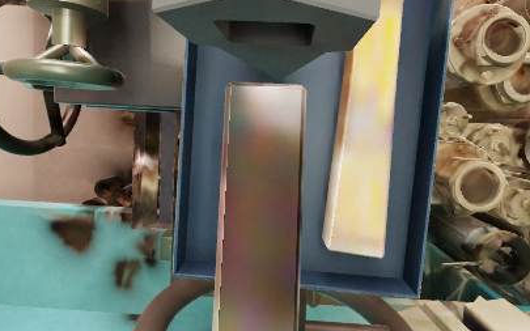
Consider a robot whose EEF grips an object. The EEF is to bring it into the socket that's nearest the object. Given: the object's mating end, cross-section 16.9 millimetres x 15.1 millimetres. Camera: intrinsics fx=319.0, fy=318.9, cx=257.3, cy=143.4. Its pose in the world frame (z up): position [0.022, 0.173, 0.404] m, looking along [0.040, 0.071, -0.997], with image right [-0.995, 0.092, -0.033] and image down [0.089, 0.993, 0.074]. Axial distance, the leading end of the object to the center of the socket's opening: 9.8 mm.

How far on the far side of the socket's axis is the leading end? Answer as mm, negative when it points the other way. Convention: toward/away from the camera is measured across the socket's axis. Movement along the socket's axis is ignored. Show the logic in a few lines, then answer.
Leading end at (263, 89), socket at (266, 34)
Gap along the axis ≈ 9.8 mm
Pushed straight in, it lands at (266, 45)
Its miss has a component of 10.8 px to the far side
Scale that way ≈ 1.19 px/mm
Offset = 10.8 / 1.19 = 9.1 mm
Final answer: 9.1
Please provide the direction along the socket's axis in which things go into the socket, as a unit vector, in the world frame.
[-0.16, -0.99, 0.00]
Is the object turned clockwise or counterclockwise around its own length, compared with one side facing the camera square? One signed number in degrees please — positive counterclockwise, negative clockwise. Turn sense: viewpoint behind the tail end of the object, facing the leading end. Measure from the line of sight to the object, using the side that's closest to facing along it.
-6
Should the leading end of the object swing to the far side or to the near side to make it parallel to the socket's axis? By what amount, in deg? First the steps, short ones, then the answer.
If it were straight, the object would be seen about 85° from end-on
It's seen about 76° from end-on
Its tail end leans 85 - 76 = 9° to the near side, so its leading end points to the far side
Final answer: 9° to the near side
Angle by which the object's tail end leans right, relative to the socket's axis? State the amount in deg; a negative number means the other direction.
1
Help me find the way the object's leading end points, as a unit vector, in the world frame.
[-0.14, -0.98, -0.14]
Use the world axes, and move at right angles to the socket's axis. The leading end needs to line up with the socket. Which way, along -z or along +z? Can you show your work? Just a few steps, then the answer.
Move right ≈ -0.2 mm, along [-0.99, 0.16, -0.02]
Move to the far side ≈ -9.1 mm, along [0.02, 0.00, -1.00]
z: -0.2 × -0.02 + -9.1 × -1.0 = 9.1 mm
Final answer: +z
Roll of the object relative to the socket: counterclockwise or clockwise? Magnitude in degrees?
11° clockwise
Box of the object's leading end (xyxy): [226, 77, 308, 99]
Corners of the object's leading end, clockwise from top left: (226, 77), (308, 84), (293, 99), (226, 94)
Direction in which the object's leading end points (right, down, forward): [0.05, -1.00, 0.07]
